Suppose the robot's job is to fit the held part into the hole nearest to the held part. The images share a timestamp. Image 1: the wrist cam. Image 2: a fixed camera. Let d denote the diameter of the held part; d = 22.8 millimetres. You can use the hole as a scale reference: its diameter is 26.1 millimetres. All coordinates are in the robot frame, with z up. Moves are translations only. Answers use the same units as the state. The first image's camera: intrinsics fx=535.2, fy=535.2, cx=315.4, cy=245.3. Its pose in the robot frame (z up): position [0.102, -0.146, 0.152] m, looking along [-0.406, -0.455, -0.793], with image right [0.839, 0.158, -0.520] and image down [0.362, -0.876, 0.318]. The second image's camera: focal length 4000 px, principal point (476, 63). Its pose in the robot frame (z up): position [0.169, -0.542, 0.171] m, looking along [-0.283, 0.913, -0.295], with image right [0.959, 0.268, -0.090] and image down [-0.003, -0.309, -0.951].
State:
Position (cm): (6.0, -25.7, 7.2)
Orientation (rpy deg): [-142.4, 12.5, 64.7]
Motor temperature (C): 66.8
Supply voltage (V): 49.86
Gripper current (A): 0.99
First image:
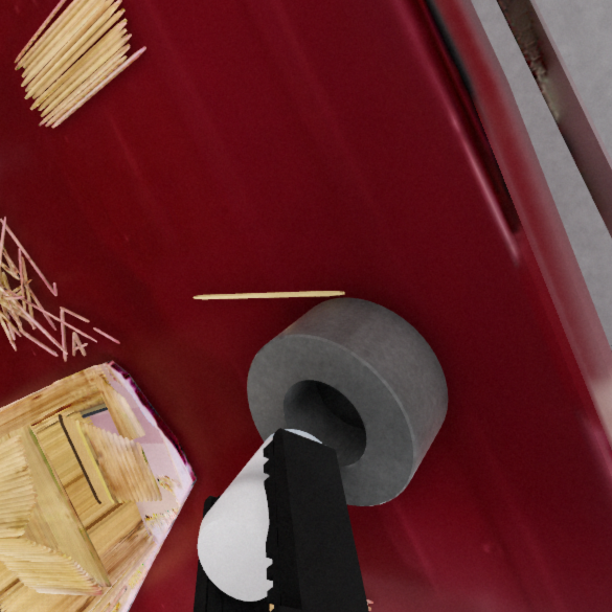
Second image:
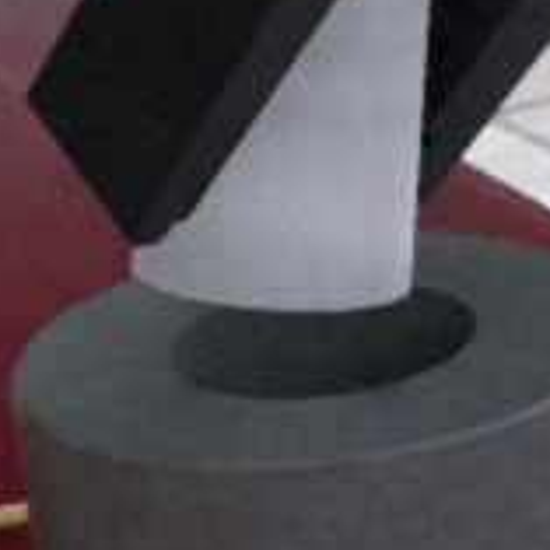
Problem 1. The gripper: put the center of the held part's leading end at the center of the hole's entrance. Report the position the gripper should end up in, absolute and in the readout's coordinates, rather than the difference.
(6.0, -24.8, 6.3)
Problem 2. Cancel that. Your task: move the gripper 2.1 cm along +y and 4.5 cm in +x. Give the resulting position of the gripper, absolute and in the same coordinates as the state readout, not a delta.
(10.5, -23.6, 7.2)
